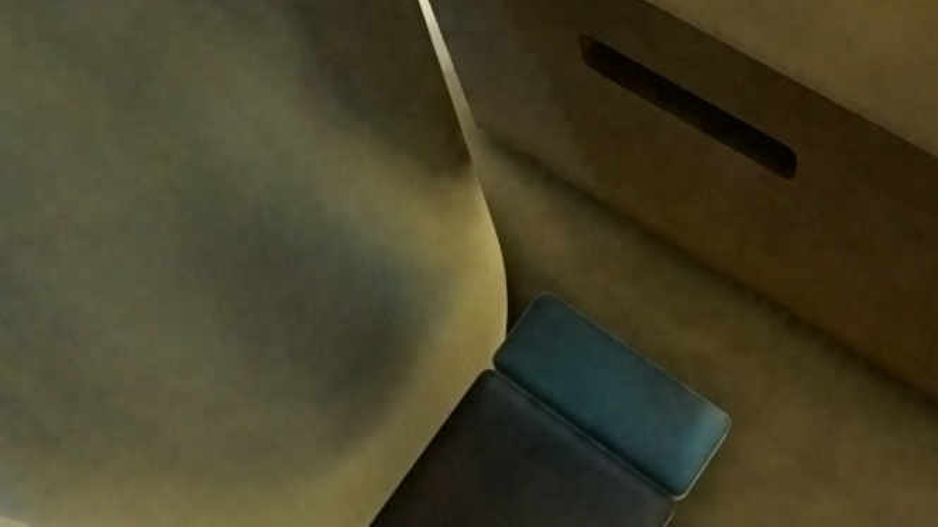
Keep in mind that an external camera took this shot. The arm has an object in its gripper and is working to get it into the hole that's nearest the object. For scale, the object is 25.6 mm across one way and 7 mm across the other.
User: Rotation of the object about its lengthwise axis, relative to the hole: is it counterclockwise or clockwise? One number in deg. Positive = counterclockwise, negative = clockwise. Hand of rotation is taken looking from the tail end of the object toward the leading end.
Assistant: -6
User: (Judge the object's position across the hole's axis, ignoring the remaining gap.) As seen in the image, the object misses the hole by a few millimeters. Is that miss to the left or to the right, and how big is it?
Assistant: To the right, 11 mm
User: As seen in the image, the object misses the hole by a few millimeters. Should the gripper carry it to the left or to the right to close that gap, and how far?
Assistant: To the left, 11 mm
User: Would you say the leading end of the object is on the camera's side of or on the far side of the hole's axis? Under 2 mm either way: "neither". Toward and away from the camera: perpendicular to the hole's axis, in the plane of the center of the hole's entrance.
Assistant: far side
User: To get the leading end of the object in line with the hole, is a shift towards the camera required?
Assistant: yes
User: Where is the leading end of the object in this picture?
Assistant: [636, 355]
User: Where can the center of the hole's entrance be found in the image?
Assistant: [684, 105]
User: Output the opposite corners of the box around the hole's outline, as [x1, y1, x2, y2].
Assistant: [576, 28, 797, 183]
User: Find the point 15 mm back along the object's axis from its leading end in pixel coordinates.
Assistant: [559, 466]
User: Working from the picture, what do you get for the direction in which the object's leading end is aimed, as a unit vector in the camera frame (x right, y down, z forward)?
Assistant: [0.59, -0.77, 0.25]
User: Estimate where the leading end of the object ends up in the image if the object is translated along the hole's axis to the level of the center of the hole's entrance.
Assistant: [743, 197]
